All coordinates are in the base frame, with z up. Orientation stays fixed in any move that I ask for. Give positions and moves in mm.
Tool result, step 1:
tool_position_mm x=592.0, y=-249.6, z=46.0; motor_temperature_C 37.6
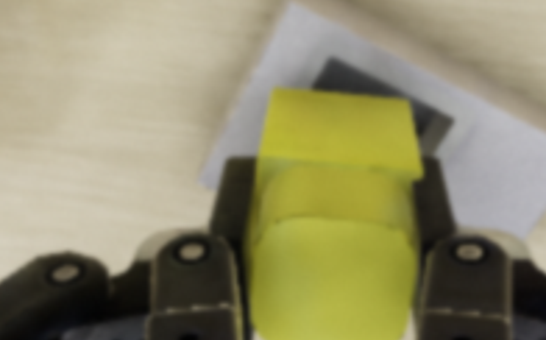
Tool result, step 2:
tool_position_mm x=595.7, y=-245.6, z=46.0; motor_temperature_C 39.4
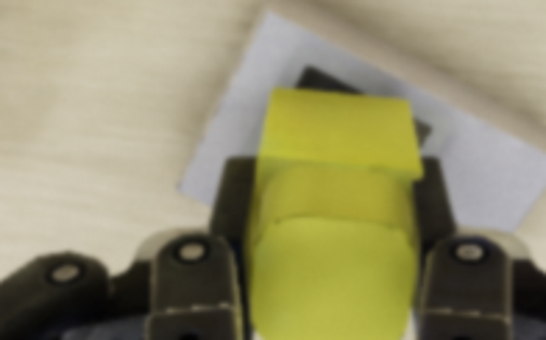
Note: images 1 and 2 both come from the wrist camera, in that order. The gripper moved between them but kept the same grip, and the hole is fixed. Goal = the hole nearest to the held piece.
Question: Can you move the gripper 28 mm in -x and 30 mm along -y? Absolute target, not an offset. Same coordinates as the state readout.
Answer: x=567.7, y=-275.6, z=46.0
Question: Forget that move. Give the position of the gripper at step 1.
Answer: x=592.0, y=-249.6, z=46.0
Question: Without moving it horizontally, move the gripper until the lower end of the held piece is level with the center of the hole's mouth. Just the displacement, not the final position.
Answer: x=0.0, y=0.0, z=-1.5
